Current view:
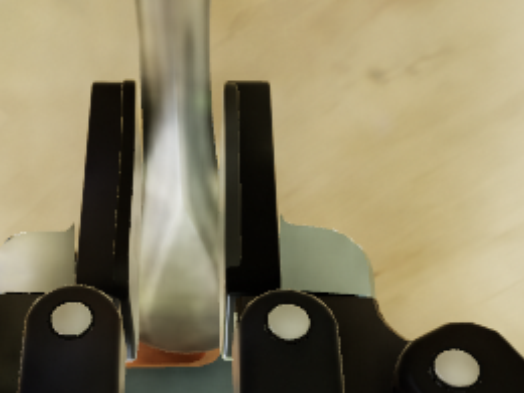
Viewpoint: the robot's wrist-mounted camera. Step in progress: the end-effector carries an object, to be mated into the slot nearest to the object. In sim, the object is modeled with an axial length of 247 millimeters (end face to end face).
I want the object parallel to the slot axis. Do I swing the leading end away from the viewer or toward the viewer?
toward
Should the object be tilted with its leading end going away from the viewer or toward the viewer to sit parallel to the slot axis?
toward
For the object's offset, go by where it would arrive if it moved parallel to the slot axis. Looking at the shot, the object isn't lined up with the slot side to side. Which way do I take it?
Left
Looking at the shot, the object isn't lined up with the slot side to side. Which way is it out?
Right
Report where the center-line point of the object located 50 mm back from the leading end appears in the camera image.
(181, 220)
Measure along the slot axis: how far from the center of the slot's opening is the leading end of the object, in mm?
0.4 mm
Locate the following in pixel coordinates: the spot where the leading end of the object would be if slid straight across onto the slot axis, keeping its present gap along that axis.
(140, 348)
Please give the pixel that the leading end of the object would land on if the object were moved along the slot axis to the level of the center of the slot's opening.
(187, 348)
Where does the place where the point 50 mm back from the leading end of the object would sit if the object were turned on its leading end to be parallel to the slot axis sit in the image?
(181, 170)
